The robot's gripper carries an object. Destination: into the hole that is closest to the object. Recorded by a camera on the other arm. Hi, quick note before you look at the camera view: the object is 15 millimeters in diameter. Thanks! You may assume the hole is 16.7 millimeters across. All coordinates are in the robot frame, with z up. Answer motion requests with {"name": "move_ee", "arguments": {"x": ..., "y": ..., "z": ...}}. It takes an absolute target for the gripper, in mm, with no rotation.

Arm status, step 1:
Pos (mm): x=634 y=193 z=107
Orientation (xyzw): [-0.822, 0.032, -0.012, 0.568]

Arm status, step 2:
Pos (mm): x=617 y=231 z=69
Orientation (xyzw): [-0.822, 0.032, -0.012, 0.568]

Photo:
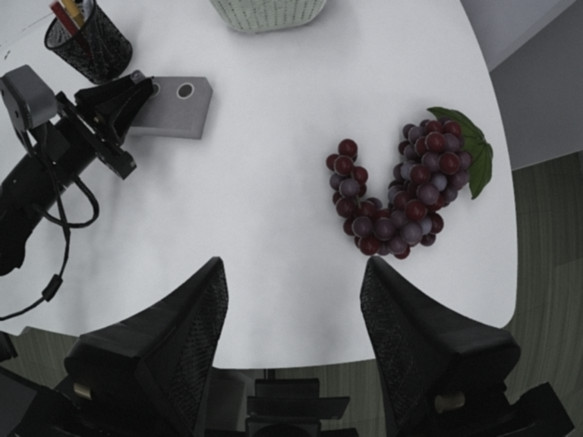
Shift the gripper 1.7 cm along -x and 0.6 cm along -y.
{"name": "move_ee", "arguments": {"x": 600, "y": 225, "z": 69}}
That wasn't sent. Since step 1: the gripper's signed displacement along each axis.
x=-17 y=38 z=-38
